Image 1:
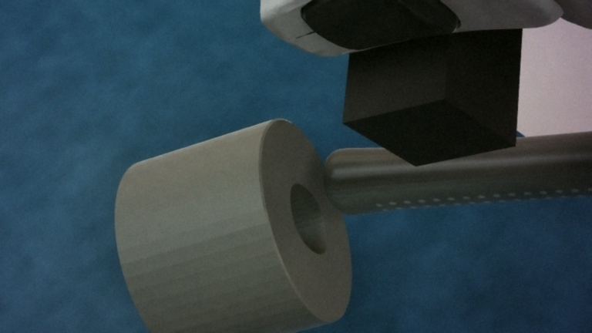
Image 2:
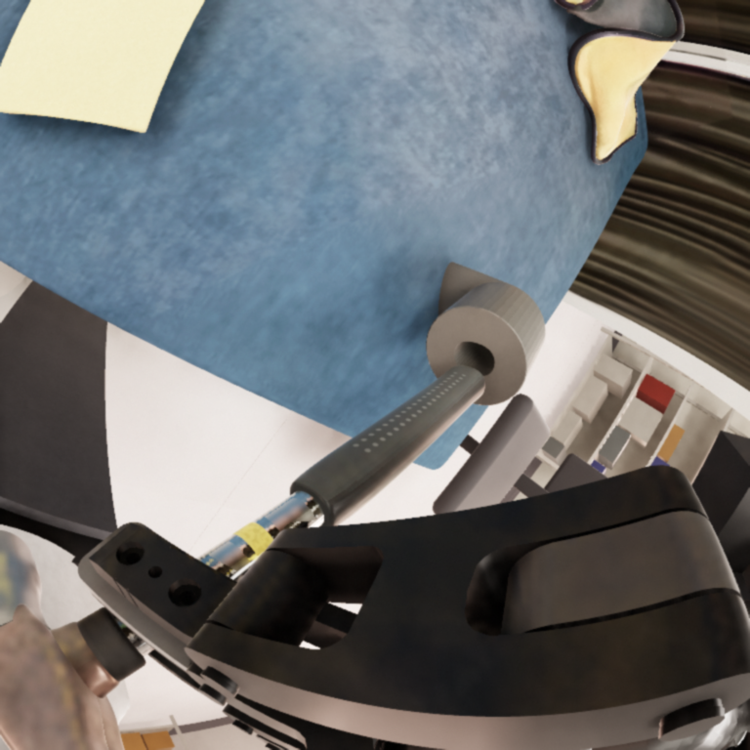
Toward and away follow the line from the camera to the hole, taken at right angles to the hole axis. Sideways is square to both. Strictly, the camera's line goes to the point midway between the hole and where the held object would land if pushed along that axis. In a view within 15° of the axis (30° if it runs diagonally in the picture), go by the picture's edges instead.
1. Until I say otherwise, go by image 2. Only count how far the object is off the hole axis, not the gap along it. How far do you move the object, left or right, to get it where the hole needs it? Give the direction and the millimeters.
5 mm left
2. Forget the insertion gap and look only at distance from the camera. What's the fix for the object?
Move it toward the camera.
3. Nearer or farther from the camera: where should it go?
nearer
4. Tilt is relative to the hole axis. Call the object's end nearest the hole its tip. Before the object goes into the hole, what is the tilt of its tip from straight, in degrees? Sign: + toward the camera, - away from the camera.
-12°
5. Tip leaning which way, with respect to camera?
Away from the camera.
